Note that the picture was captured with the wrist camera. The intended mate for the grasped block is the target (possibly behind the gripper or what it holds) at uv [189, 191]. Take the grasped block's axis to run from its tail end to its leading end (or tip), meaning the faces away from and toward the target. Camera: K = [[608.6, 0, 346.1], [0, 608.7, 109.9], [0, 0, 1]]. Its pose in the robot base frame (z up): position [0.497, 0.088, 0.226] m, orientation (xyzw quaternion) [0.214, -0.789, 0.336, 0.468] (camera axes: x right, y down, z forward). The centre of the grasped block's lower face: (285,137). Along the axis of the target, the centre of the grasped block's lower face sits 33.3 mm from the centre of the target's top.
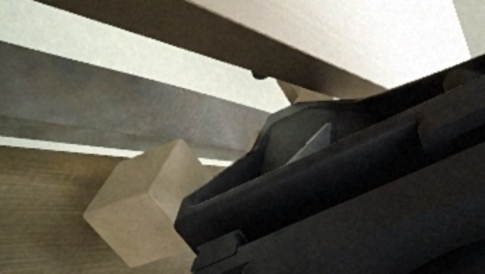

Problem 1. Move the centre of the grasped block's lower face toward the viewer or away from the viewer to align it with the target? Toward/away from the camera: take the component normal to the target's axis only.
Toward
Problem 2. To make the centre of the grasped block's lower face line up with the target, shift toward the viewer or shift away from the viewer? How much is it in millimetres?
16.9 mm toward
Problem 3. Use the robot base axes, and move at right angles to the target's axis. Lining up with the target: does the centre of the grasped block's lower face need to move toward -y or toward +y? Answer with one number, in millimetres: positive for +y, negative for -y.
16.9
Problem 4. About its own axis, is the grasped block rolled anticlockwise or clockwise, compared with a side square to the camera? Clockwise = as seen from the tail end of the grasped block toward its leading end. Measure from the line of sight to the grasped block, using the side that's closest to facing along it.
Anticlockwise
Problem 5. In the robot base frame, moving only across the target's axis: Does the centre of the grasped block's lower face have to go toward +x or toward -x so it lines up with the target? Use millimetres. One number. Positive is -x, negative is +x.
-6.3
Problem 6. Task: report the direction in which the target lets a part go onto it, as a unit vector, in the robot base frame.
[0.00, 0.00, -1.00]
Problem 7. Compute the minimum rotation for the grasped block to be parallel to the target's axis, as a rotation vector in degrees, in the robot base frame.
[1, 0, 0]
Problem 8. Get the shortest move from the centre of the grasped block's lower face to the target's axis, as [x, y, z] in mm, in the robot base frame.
[6.3, 16.9, 0.0]
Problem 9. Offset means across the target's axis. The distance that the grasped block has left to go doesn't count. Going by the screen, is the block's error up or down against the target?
The error is up on the screen.
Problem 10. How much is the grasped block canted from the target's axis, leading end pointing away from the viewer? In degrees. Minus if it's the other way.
0
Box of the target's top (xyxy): [148, 134, 224, 251]
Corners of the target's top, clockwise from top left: (181,134), (224,191), (199,251), (148,191)
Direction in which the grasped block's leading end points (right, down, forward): [-0.88, 0.32, 0.34]
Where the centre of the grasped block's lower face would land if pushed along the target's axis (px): (209,165)
